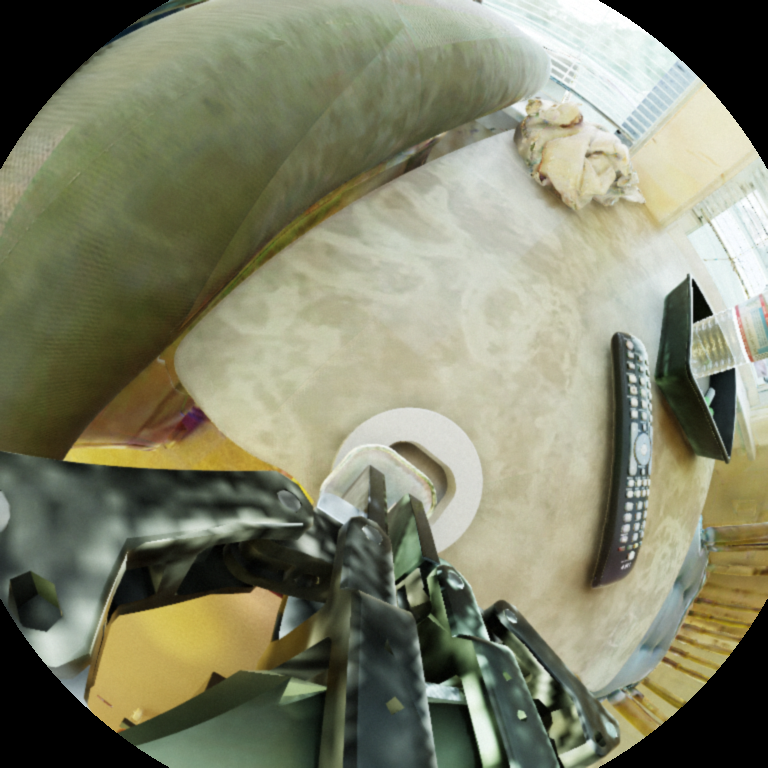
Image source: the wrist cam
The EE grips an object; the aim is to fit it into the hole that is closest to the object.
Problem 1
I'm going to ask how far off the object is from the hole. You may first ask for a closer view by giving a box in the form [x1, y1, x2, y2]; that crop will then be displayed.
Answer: [220, 370, 500, 650]
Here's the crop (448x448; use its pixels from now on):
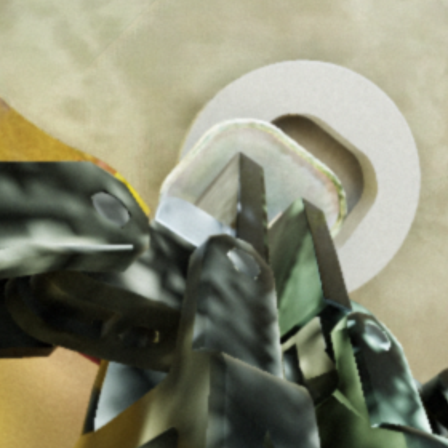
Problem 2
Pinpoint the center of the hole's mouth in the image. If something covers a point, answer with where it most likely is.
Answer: x=306, y=187
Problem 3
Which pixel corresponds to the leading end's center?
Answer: x=253, y=205
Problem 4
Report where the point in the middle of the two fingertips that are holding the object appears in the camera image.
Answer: x=253, y=213
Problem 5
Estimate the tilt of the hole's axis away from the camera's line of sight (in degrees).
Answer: 17 deg
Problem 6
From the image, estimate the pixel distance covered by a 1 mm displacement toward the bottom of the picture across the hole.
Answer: 3.3
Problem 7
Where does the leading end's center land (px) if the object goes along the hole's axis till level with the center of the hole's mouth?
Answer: x=237, y=188
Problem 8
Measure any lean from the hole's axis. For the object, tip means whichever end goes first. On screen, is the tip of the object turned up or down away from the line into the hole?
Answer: up
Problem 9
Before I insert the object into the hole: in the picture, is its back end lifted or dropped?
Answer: Dropped
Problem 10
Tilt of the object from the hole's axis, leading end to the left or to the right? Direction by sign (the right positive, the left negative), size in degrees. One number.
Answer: 3
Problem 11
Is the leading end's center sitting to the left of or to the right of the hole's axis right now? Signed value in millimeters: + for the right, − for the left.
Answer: -20.8
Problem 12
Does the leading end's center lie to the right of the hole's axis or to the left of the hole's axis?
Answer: Left
